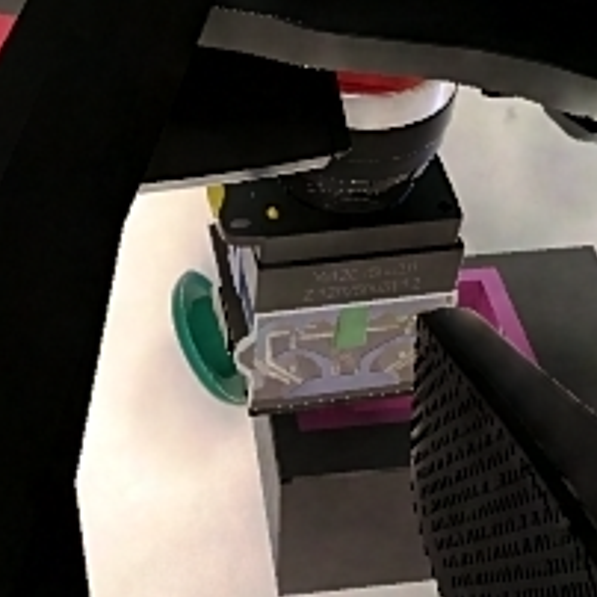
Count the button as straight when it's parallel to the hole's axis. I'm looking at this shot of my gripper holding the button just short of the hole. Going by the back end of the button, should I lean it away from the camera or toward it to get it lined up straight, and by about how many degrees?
Away from the camera, 4°
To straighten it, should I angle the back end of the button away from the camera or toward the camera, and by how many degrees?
Away from the camera, 4 degrees
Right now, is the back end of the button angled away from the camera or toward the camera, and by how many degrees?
Toward the camera, 4 degrees
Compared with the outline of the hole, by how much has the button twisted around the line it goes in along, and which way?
Anticlockwise, 4°.
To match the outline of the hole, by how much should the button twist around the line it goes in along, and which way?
Clockwise, 4°.
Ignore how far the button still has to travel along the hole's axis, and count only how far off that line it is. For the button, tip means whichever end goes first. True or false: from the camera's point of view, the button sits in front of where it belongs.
True
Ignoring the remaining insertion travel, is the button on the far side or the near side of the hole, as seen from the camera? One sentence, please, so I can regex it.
It is on the near side.
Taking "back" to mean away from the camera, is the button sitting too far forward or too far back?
too far forward
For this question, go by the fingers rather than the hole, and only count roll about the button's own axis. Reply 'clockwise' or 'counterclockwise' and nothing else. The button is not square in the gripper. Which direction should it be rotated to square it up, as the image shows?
counterclockwise
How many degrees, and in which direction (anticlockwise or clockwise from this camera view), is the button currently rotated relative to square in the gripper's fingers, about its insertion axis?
5°, clockwise
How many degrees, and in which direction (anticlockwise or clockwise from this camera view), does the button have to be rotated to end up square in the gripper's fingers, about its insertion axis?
5°, anticlockwise
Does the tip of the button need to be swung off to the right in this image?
Yes.
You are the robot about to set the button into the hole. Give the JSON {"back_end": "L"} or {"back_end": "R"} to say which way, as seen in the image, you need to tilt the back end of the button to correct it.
{"back_end": "L"}
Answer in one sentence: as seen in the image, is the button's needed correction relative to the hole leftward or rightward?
Its needed correction is rightward.
